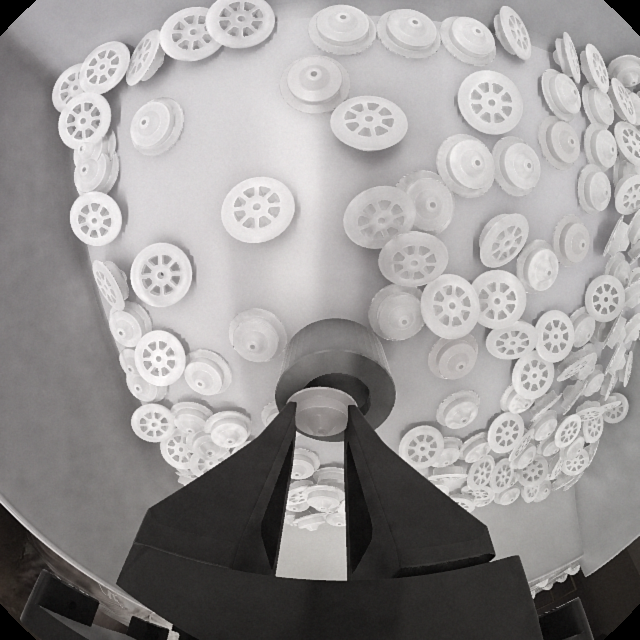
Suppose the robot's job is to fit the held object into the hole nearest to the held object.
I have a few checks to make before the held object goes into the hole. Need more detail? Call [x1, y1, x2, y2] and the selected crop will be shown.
[240, 310, 420, 490]
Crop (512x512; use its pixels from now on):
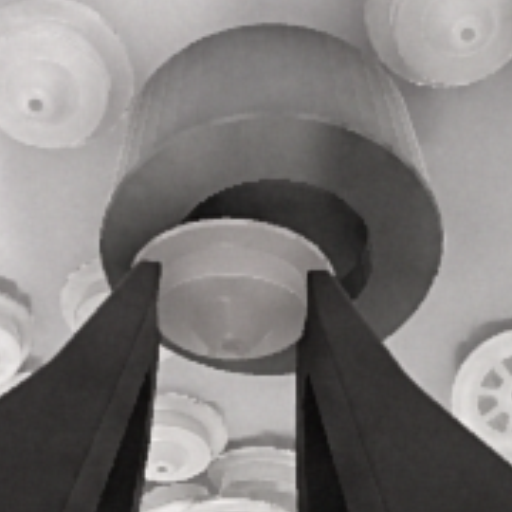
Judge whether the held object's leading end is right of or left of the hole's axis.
left
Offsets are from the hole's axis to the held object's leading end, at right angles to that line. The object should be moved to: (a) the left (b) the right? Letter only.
b
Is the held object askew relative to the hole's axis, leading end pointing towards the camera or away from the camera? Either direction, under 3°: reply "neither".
towards
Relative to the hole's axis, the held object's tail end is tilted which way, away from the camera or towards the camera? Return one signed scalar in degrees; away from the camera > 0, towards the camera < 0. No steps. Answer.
12
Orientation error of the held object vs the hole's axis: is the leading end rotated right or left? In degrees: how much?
1° right
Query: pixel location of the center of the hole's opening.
[272, 262]
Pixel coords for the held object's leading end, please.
[232, 278]
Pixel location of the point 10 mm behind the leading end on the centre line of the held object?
[230, 337]
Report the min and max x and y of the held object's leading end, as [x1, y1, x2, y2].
[131, 213, 334, 331]
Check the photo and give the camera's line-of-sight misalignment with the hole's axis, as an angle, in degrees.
40
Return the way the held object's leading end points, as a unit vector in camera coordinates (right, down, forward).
[0.04, -0.60, 0.80]
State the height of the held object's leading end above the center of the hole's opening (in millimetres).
3.8
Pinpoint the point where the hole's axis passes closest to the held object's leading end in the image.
[272, 280]
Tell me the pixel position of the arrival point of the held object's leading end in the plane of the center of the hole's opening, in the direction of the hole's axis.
[233, 260]
